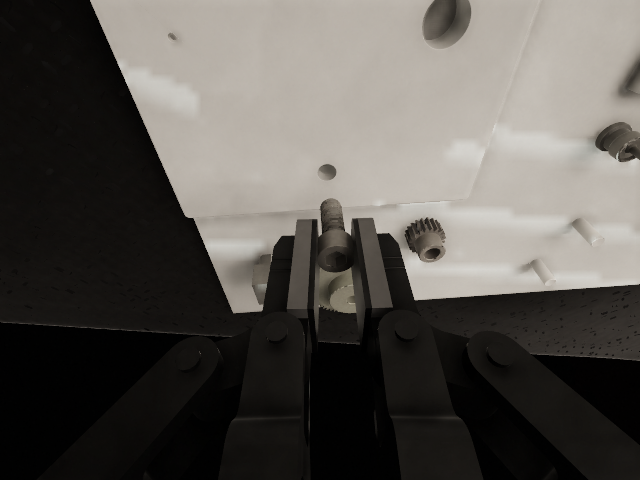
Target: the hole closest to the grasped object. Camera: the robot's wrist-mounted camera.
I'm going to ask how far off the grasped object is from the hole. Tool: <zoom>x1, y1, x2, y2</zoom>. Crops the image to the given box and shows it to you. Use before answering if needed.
<zoom>250, 140, 410, 300</zoom>
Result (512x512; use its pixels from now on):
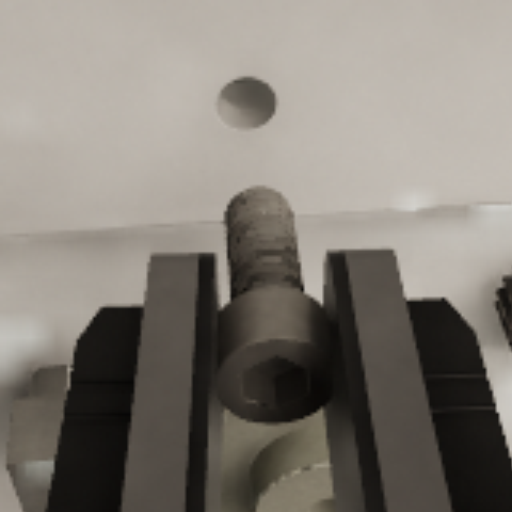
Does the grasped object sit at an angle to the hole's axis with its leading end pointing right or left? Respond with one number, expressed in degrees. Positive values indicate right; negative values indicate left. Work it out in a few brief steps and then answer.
Leading end at [258, 214]
20 mm back along its center line: [270, 328]
If it were straight, that would be at [274, 330]
The difference has a component of 3.1 px left
At about 9.36 px/mm, that's 3.1 / 9.36 = 0.3 mm
Its rear end leans asin(0.3 / 20) = 1° that way, so its leading end points right
Answer: 1
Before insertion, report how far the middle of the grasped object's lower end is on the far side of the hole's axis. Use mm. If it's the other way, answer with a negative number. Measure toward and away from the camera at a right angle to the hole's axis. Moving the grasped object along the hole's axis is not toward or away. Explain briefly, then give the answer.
Leading end at [258, 214], hole at [246, 105]
Gap along the axis ≈ 34.5 mm
Pushed straight in, it lands at [238, 66]
Its miss has a component of 39.1 px towards the camera
Scale that way ≈ 5.9 px/mm
Offset = 39.1 / 5.9 = 6.6 mm
Answer: -6.6
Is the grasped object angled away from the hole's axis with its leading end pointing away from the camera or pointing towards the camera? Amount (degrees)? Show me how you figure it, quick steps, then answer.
Leading end at [258, 214]
20 mm back along its center line: [270, 328]
If it were straight, that would be at [274, 330]
The difference has a component of 2.8 px towards the camera
At about 6.57 px/mm, that's 2.8 / 6.57 = 0.4 mm
Its rear end leans asin(0.4 / 20) = 1° that way, so its leading end points away from the camera
Answer: 1 degree away
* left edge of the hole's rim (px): [216, 109]
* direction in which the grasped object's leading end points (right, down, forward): [-0.04, -0.69, 0.73]
